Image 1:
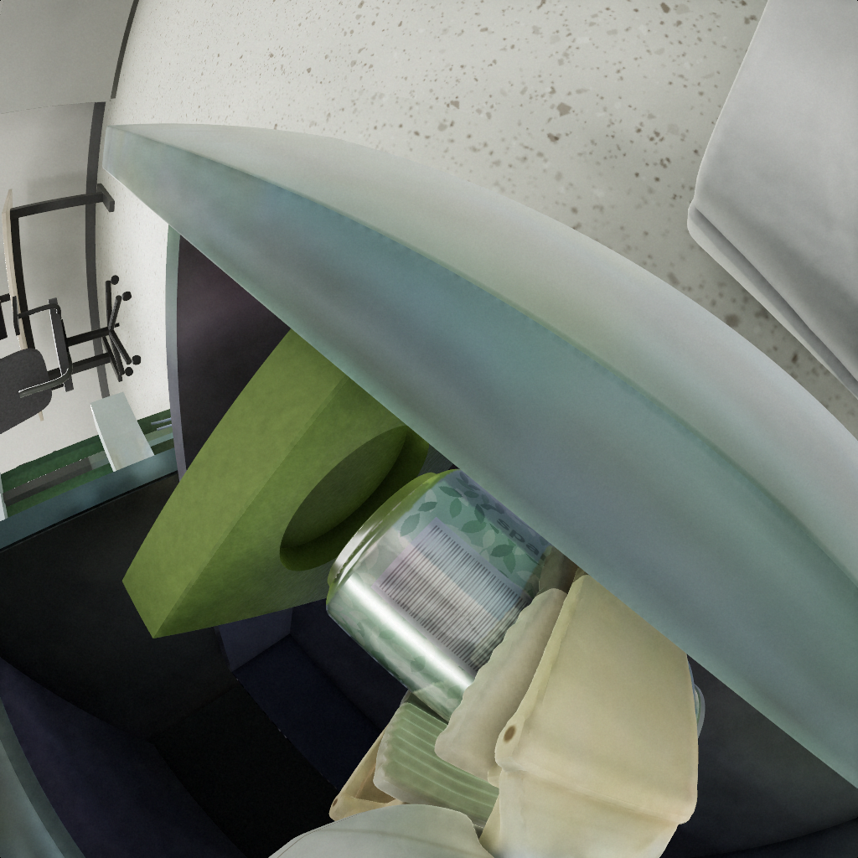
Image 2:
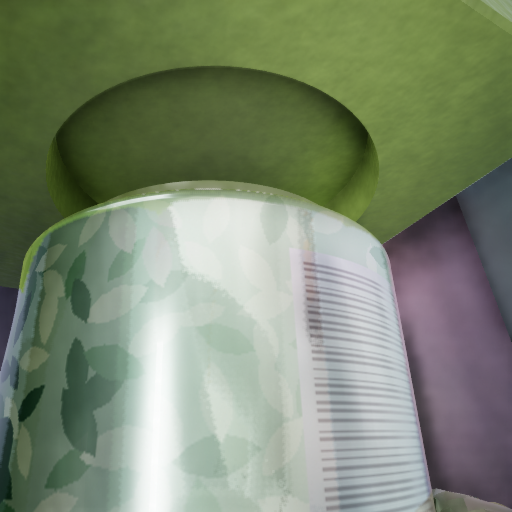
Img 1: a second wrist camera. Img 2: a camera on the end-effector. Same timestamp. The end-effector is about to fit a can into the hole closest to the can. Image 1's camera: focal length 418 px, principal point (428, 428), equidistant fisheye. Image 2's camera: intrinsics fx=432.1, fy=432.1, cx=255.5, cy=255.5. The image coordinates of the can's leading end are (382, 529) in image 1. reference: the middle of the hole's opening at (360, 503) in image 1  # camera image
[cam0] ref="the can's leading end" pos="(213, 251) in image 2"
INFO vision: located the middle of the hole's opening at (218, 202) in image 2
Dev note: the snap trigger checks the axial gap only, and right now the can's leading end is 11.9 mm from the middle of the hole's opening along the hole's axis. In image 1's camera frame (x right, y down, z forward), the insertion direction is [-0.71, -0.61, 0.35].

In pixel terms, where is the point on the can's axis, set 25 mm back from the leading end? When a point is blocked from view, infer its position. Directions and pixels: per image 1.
(438, 580)
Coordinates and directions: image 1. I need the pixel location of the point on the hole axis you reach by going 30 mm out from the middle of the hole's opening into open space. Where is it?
(422, 565)
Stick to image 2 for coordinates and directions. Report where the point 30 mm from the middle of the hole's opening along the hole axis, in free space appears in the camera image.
(223, 339)
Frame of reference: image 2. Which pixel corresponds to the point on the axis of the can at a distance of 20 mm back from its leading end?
(213, 352)
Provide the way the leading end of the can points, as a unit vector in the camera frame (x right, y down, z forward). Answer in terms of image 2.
[-0.04, -0.91, 0.42]
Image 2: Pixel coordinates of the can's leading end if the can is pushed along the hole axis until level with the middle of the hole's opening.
(212, 202)
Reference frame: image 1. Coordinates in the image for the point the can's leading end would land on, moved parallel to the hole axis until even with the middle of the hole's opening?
(358, 505)
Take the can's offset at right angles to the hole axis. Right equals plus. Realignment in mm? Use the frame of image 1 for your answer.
1 mm
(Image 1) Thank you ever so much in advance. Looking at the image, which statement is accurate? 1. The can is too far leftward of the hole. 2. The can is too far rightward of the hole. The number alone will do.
1
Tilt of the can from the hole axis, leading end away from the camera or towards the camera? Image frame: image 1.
Towards
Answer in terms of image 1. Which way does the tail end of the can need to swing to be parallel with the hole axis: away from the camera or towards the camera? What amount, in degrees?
4° towards
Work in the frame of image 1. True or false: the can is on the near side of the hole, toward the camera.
False
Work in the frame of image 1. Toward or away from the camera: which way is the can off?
Away from the camera
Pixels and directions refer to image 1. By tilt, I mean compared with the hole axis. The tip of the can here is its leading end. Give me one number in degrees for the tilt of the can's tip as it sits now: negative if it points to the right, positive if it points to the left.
+2°
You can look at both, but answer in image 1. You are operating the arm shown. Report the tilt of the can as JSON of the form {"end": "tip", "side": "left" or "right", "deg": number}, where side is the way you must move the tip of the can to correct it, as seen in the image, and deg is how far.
{"end": "tip", "side": "right", "deg": 2}
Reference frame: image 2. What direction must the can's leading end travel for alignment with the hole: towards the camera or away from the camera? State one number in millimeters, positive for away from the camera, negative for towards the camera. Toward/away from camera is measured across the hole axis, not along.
0
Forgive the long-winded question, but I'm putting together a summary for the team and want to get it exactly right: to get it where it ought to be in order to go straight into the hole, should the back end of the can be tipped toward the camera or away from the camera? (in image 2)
Toward
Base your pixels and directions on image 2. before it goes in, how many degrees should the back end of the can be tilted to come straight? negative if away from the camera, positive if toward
+4°
